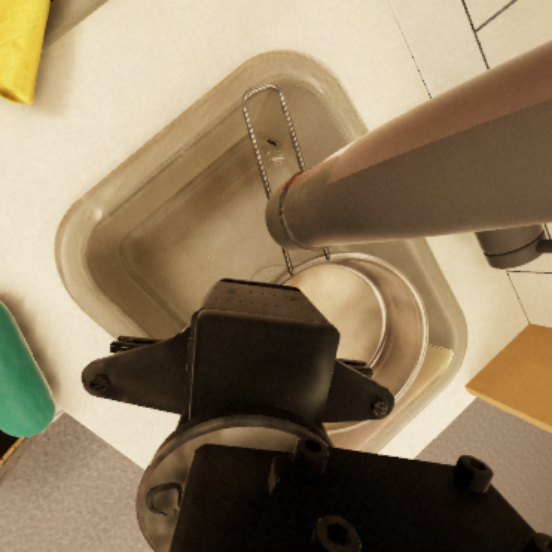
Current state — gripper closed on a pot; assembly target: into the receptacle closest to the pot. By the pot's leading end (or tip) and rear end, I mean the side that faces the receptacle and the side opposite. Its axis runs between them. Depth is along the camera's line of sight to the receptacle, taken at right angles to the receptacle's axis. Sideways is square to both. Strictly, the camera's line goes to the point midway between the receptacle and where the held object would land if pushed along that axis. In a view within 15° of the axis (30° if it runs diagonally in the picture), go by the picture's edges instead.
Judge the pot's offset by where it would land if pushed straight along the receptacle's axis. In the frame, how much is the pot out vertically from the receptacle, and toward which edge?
9 mm, toward the bottom edge
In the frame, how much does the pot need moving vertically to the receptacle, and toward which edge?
9 mm, toward the top edge
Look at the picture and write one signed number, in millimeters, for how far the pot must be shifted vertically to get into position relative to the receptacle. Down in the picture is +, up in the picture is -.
-9 mm
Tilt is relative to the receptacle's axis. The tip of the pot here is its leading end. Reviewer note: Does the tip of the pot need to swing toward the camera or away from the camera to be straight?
The tip needs to swing 2° toward the camera.
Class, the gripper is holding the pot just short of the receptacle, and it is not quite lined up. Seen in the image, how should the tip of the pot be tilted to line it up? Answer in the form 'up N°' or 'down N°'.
down 8°
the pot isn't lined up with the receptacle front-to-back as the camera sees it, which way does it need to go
forward, toward the camera
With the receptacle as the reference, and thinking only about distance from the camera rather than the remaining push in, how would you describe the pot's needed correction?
Closer to the camera
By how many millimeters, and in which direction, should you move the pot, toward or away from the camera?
5 mm toward the camera
